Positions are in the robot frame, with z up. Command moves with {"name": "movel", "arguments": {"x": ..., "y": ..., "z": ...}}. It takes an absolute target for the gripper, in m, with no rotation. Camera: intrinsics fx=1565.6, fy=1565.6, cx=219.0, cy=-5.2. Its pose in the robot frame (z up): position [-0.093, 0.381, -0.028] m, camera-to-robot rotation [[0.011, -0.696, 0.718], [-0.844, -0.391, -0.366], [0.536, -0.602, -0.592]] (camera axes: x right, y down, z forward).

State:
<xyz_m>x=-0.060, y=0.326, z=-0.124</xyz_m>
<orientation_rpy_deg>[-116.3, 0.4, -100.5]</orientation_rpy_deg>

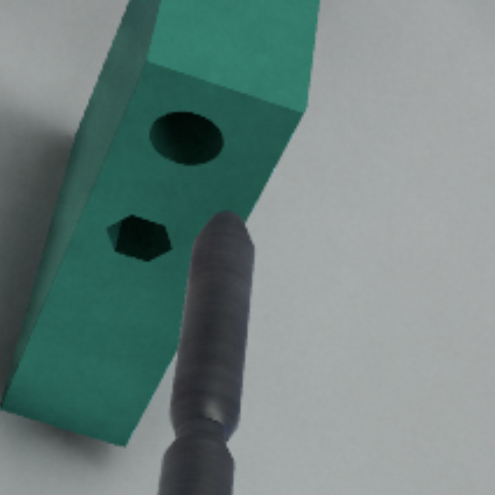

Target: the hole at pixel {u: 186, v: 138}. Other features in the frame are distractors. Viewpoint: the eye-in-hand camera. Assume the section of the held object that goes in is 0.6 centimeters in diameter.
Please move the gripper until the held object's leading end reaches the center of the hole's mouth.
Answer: {"name": "movel", "arguments": {"x": -0.043, "y": 0.326, "z": -0.133}}
